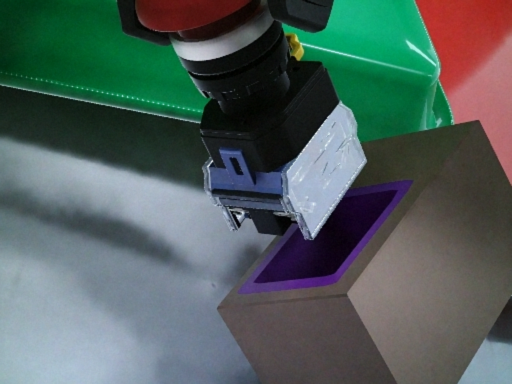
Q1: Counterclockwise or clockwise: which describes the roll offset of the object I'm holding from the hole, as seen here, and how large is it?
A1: Clockwise, 2°.
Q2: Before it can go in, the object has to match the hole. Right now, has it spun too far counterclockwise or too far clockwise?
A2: clockwise
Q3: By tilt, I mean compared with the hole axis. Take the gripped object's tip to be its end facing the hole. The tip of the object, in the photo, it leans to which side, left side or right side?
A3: left
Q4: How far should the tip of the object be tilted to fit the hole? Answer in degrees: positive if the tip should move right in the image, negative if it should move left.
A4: +4°
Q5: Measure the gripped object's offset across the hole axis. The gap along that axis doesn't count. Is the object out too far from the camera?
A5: Yes
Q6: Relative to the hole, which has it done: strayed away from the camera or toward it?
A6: away
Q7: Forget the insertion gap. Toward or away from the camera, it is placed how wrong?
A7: Too far away from the camera
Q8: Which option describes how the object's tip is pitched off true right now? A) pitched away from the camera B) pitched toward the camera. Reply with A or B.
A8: A
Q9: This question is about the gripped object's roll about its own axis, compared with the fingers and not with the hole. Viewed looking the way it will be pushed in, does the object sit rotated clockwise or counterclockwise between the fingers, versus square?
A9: clockwise
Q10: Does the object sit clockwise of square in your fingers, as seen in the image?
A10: Yes
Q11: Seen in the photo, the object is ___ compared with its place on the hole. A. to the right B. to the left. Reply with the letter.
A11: B
